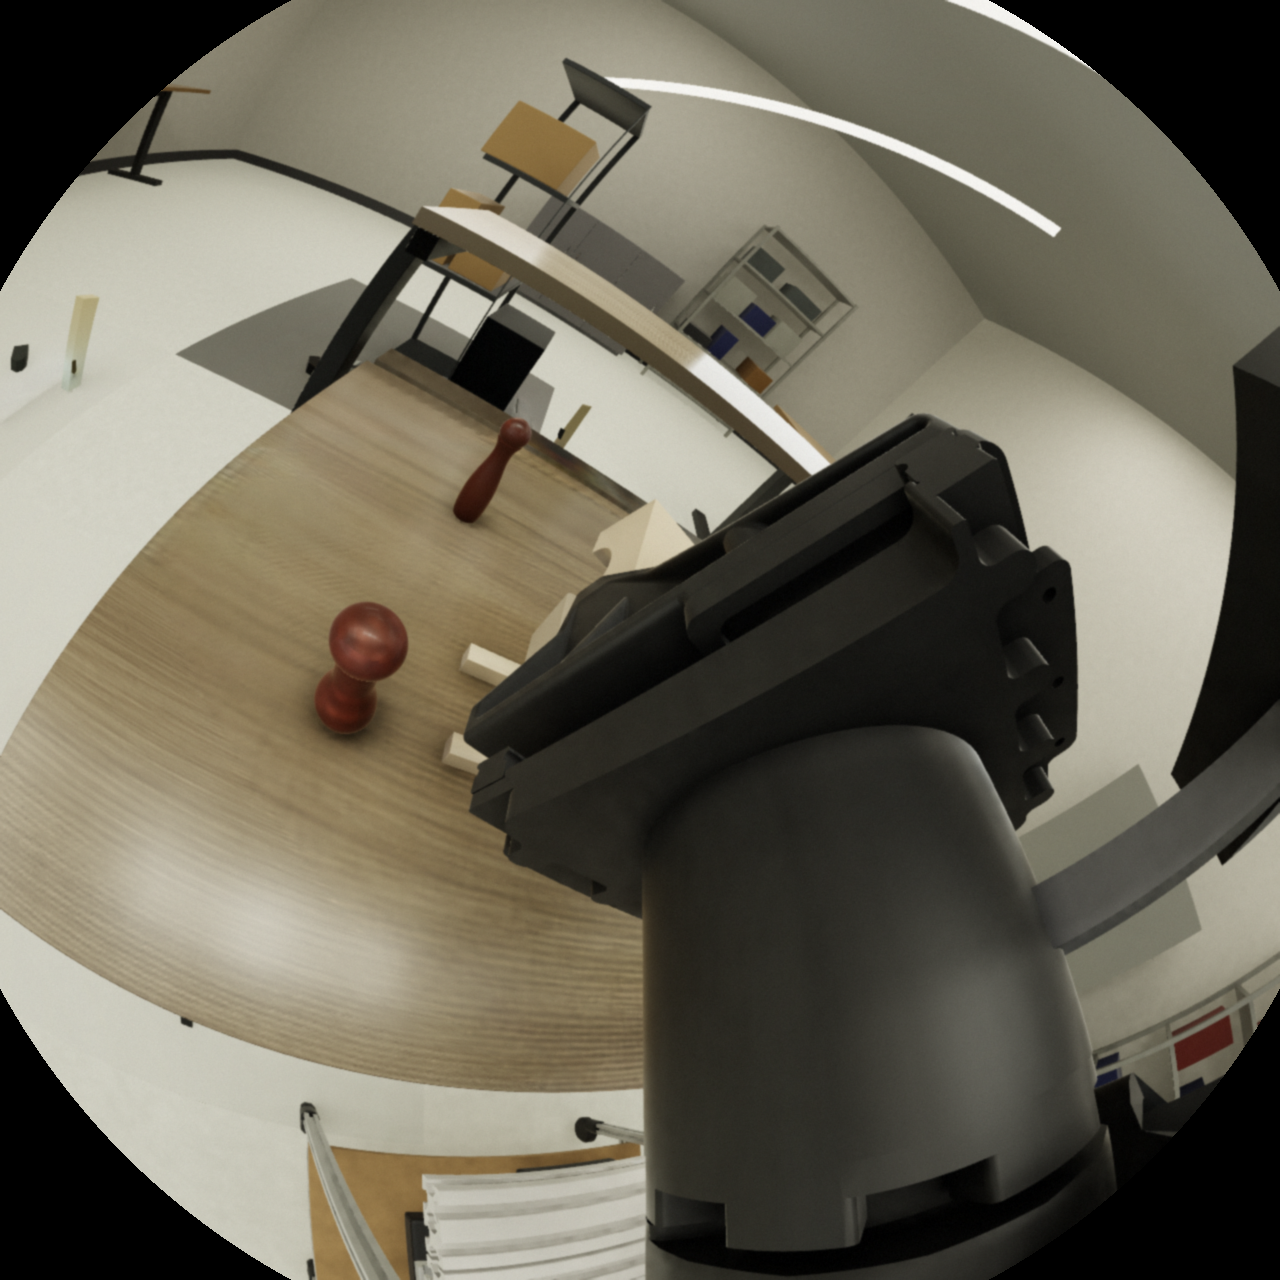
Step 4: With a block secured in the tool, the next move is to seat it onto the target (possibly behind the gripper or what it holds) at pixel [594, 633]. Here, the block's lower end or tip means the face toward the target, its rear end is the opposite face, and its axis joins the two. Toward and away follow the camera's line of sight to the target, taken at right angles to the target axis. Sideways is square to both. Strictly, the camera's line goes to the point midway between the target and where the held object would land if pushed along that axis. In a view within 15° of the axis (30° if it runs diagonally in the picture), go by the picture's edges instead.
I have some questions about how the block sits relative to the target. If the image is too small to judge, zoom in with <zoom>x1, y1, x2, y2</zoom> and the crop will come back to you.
<zoom>450, 470, 720, 740</zoom>
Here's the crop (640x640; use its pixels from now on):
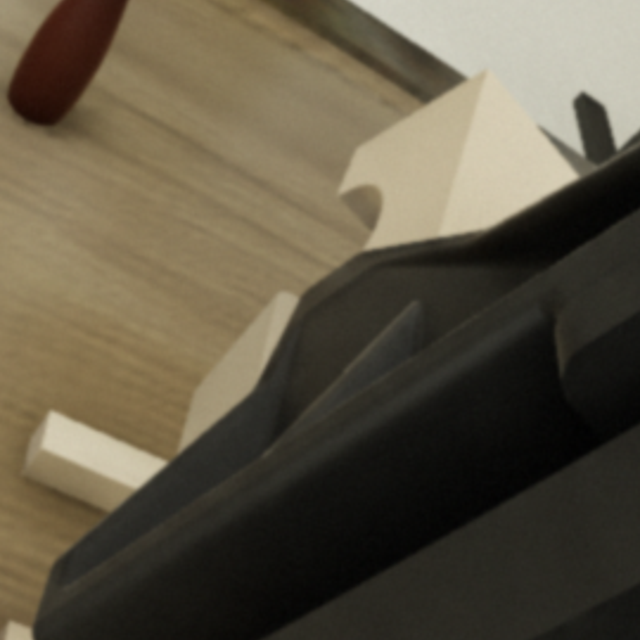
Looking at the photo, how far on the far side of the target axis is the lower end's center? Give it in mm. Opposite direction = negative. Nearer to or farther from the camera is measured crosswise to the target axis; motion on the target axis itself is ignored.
3.0
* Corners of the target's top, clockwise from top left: (281, 283), (418, 366), (407, 497), (251, 412)
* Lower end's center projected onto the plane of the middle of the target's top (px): (333, 362)
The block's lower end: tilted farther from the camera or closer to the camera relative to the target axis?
Farther
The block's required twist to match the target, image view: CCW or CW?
CCW
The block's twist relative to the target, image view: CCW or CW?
CW
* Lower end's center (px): (371, 323)
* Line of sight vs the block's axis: 55°
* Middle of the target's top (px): (341, 387)
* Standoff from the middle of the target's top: 10.6 mm
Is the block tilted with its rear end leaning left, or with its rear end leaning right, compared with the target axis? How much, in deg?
15° right
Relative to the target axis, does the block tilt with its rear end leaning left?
No
